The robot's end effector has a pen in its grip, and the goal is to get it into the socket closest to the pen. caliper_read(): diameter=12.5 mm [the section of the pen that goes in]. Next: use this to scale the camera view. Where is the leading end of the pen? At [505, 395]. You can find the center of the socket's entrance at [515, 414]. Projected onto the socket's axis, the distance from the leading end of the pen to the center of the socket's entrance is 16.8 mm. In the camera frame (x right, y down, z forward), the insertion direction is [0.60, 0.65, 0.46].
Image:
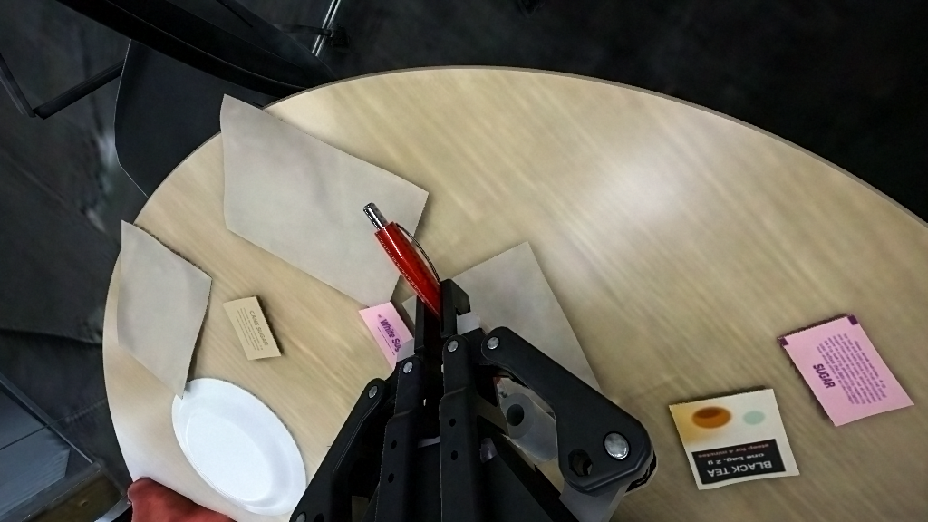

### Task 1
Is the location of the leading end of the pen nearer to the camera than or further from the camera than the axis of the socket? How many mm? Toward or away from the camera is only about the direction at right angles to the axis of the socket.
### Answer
further, 1 mm

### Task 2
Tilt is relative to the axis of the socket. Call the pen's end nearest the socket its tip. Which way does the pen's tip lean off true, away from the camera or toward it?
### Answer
Toward

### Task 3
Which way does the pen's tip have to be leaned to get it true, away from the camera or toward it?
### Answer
Away

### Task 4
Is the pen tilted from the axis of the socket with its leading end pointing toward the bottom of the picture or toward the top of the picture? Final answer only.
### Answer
down

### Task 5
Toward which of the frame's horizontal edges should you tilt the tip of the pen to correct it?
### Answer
Toward the top edge
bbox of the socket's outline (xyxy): [506, 404, 524, 426]
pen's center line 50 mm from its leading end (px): [464, 338]
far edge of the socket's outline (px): [508, 409]
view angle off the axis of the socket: 35.8 degrees
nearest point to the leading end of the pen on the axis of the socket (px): [501, 404]
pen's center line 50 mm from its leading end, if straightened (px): [456, 356]
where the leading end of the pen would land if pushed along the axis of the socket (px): [518, 406]
